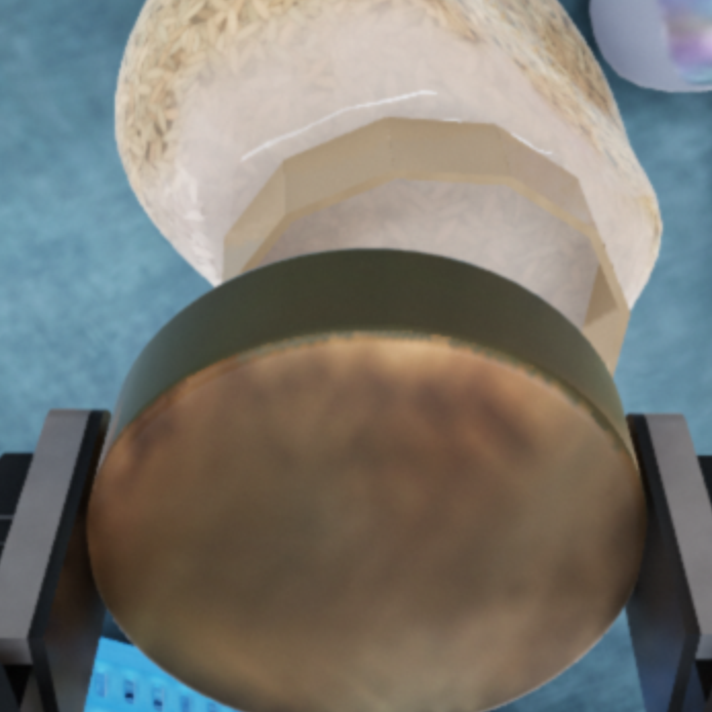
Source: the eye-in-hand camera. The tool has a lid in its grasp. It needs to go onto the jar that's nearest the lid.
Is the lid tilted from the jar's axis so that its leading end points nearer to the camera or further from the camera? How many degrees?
further, 3 degrees

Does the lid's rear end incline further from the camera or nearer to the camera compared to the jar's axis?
nearer

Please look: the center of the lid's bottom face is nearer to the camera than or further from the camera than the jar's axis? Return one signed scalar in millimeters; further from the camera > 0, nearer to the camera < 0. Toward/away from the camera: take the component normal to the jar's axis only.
0.6

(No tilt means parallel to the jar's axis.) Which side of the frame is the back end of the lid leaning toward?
Left

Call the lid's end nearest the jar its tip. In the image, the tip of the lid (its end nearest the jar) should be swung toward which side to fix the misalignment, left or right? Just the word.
left
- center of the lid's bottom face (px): [371, 460]
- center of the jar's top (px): [425, 347]
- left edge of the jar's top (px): [218, 374]
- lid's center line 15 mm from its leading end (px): [371, 544]
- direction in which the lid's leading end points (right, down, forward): [-0.06, -0.56, 0.83]
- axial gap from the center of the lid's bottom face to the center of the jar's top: 20.7 mm
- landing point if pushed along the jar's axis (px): [361, 358]
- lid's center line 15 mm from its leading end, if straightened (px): [379, 547]
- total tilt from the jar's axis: 4 degrees
